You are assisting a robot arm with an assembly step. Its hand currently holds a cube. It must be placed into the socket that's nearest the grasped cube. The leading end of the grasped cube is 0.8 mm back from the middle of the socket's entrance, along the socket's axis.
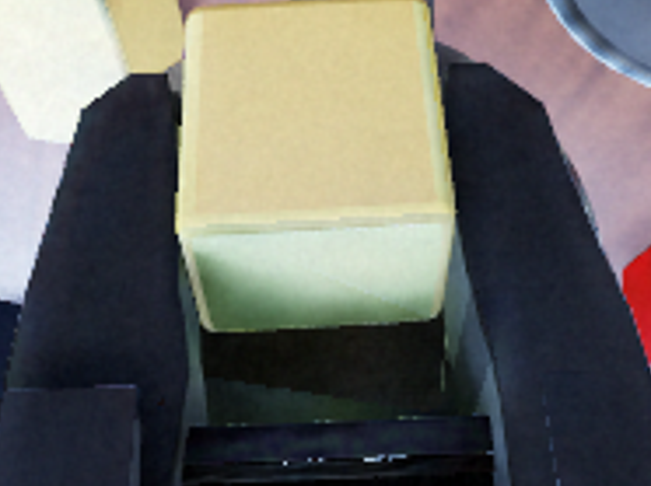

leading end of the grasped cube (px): [317, 216]
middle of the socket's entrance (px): [320, 253]
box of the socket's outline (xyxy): [159, 120, 462, 414]
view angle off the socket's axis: 22°
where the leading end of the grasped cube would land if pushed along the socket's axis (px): [317, 219]
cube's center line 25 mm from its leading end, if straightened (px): [307, 124]
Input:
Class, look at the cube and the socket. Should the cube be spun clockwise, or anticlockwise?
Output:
clockwise
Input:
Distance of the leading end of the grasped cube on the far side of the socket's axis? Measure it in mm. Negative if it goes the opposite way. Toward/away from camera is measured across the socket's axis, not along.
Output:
5
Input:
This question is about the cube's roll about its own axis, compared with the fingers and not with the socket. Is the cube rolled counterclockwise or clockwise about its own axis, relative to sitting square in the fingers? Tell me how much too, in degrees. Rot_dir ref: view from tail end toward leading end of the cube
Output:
counterclockwise, 1°
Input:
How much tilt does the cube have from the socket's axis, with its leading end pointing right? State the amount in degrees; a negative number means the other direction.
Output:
-1
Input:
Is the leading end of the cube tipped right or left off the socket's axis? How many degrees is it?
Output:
left, 1°
